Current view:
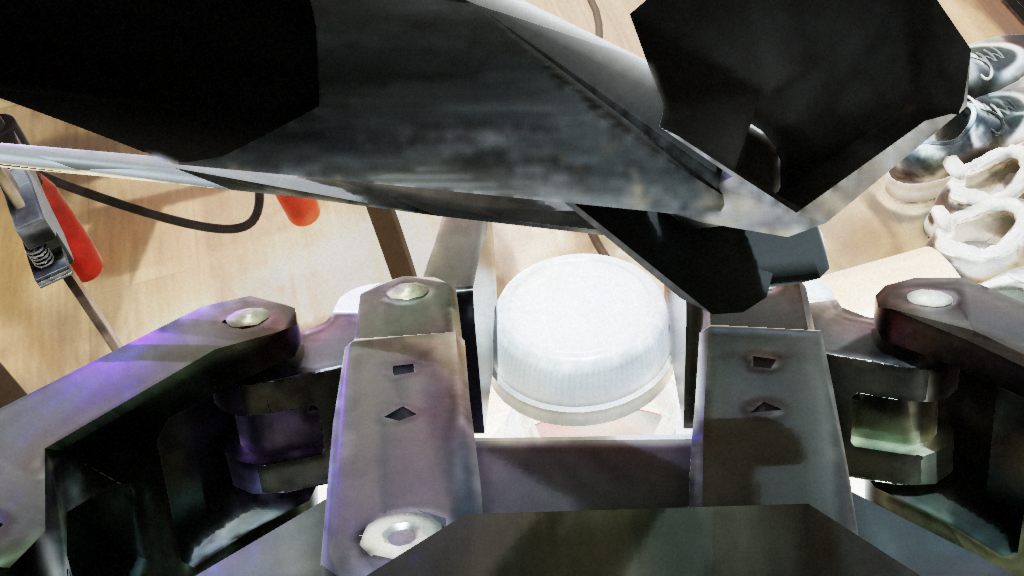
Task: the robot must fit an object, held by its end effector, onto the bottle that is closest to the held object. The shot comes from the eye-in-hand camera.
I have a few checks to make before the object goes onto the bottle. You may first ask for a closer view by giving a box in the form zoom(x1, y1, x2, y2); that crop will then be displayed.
zoom(430, 170, 770, 510)
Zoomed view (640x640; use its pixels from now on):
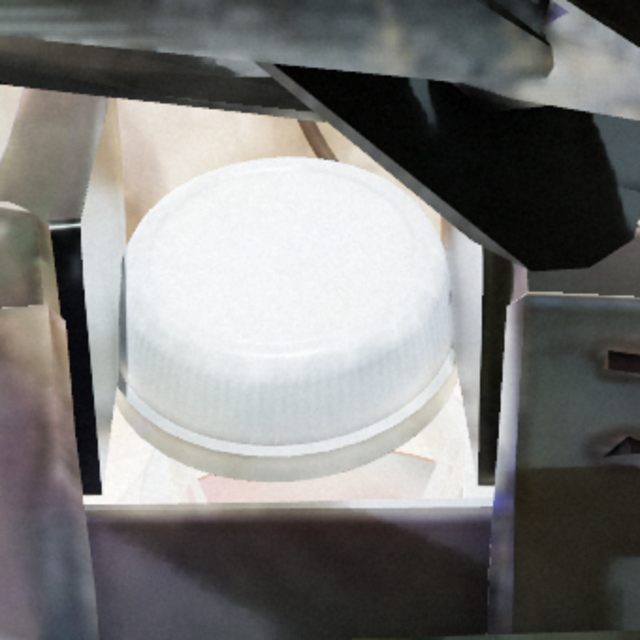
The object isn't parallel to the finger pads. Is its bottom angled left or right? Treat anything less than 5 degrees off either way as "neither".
neither
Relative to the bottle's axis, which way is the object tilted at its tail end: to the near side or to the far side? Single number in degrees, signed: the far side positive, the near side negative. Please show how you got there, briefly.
Bottom at (283, 352)
10 mm back along its center line: (280, 265)
If it were straight, that would be at (276, 283)
The difference has a component of 18.8 px to the far side
At about 10.04 px/mm, that's 18.8 / 10.04 = 1.9 mm
Its tail end leans asin(1.9 / 10) = 11° that way, so its bottom points to the near side
Answer: 11
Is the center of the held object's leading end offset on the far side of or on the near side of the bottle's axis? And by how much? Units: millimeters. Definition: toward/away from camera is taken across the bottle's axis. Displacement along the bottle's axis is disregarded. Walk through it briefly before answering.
Bottom at (283, 352), bottle at (313, 441)
Gap along the axis ≈ 4.9 mm
Pushed straight on, it lands at (286, 383)
Its miss has a component of 60.0 px to the far side
Scale that way ≈ 10.0 px/mm
Offset = 60.0 / 10.0 = 6.0 mm
Answer: 6.0 mm to the far side
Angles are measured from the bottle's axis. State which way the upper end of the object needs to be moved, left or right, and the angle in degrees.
Left, 2 degrees
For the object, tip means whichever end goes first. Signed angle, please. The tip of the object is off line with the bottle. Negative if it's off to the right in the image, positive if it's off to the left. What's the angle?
2°
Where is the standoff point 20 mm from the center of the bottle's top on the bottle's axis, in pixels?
(301, 305)
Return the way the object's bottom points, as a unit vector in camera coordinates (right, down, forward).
[0.07, 0.75, 0.66]
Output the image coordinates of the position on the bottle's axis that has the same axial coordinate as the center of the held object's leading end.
(310, 410)
